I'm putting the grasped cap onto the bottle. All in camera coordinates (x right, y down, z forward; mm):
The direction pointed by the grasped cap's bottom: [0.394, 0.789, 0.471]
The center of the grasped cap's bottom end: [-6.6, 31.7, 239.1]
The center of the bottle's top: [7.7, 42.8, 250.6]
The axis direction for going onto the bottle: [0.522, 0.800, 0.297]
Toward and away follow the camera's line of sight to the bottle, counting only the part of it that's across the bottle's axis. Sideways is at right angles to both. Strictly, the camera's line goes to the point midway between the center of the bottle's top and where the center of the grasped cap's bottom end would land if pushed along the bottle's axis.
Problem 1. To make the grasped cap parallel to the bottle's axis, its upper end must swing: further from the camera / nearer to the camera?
Further
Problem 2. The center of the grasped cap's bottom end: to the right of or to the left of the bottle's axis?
Left
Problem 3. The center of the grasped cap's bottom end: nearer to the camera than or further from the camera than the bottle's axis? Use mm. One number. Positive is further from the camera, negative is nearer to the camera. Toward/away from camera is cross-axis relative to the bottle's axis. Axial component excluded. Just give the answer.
-5.4
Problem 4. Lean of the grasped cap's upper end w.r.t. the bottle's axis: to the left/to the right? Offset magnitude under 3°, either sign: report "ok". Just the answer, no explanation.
Right
